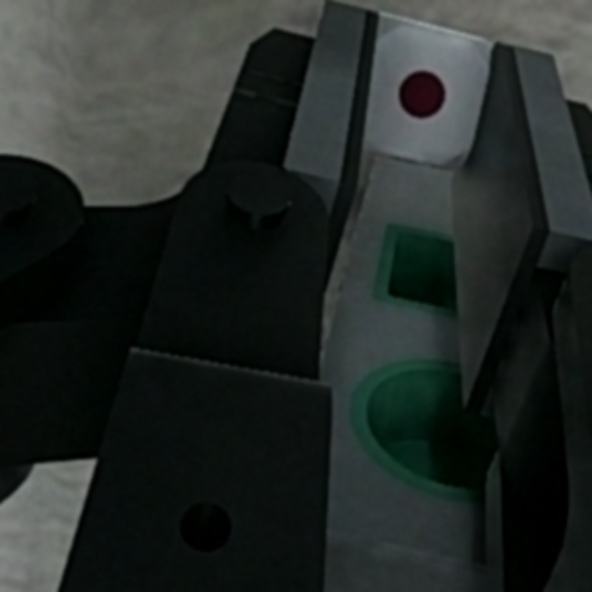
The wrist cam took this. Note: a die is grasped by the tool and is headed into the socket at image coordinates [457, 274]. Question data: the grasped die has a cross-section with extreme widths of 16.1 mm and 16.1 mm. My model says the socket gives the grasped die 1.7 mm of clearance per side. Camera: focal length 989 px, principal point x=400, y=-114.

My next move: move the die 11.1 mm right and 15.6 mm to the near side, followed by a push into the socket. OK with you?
No. That move goes the wrong way. Tilt the die's rear end 3 degrees left and 14 degrees to the near side, pivoting on its leading end. Twist it 8 degrees clockwise, as seen from its rear end. Shift the die 11.1 mm right and 15.6 mm to the far side. Then push it straight in.
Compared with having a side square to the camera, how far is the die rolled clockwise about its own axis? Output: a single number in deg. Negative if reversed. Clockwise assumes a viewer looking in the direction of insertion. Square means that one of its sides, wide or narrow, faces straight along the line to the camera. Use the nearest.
-8
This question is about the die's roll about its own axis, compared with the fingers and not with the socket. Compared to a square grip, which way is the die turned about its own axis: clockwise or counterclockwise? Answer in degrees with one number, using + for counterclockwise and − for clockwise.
1
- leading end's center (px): x=399, y=148
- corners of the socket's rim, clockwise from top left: x=398, y=230, x=520, y=255, x=526, y=325, x=386, y=295
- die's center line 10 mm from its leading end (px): x=418, y=71
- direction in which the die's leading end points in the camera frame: [-0.25, 0.96, -0.10]
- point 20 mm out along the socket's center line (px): x=483, y=145
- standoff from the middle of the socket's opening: 23.2 mm
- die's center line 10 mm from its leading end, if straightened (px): x=412, y=73
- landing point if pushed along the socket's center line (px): x=367, y=314
